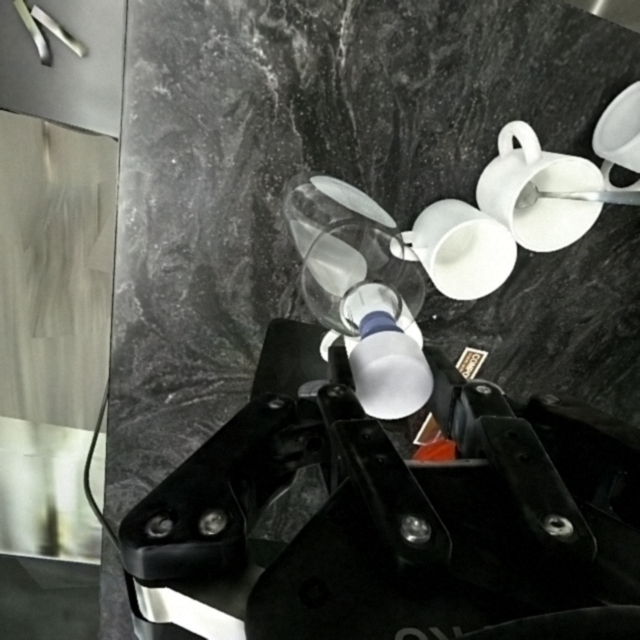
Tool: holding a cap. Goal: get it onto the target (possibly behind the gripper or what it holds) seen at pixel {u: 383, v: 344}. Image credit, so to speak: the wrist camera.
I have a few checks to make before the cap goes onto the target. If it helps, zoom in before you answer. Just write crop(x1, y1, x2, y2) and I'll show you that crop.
crop(320, 300, 450, 430)
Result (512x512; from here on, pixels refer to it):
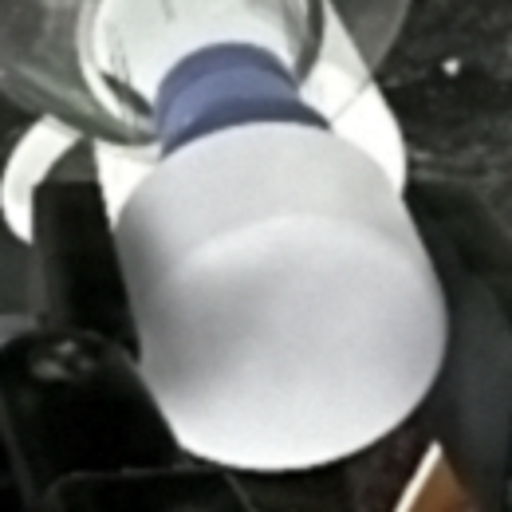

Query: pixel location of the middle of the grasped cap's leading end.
(257, 248)

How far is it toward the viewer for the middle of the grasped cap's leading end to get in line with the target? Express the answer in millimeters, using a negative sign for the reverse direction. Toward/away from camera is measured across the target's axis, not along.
3.3

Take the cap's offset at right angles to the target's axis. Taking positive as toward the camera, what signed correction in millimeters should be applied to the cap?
+3.3 mm

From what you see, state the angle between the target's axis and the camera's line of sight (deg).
35 deg

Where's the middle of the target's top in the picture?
(250, 177)

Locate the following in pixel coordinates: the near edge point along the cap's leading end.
(219, 128)

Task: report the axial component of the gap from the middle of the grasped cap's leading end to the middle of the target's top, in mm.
8.4 mm

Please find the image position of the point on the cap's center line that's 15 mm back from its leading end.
(285, 338)

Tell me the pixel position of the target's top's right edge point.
(342, 149)

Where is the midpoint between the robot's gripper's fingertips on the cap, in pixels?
(256, 259)

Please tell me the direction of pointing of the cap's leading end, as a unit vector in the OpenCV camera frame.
[-0.05, -0.49, 0.87]

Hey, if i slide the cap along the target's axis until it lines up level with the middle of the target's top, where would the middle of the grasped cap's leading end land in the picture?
(243, 204)
